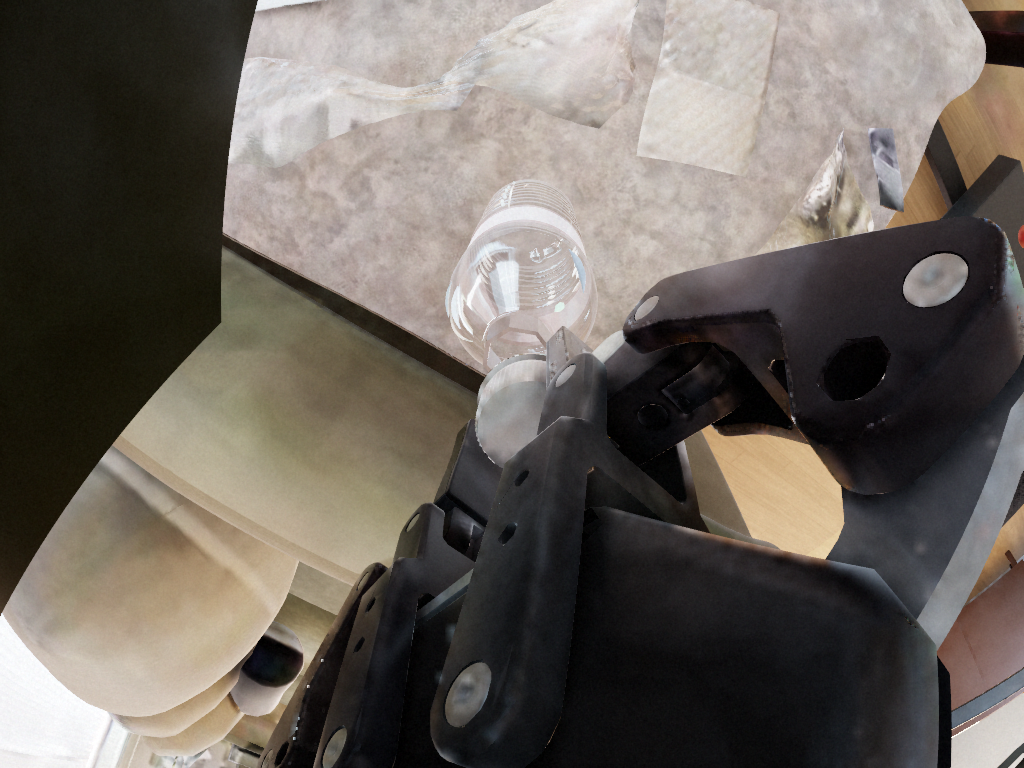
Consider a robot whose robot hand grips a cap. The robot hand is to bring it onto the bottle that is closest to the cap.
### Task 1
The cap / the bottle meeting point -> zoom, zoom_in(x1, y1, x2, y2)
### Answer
zoom_in(440, 270, 660, 490)
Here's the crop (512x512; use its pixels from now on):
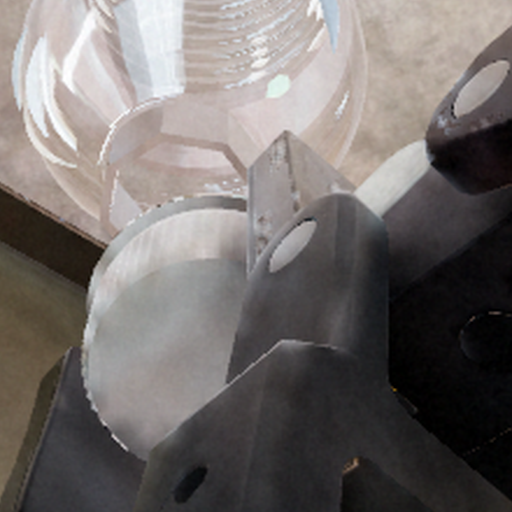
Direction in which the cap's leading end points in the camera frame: [0.05, -0.37, 0.93]
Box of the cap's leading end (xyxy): [87, 192, 342, 425]

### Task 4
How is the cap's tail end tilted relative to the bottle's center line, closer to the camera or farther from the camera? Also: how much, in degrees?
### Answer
Closer, 12°
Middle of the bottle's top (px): [180, 207]

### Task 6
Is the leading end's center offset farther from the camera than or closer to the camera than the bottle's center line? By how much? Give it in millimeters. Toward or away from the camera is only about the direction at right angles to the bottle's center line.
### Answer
Closer, 3.7 mm

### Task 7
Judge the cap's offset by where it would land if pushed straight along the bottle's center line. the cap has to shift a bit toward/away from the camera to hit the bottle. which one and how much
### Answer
away, 3.7 mm
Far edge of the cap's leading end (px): [206, 425]
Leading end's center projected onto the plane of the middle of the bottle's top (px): [219, 187]
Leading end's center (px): [215, 314]
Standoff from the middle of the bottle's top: 30.7 mm
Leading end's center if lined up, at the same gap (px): [169, 336]
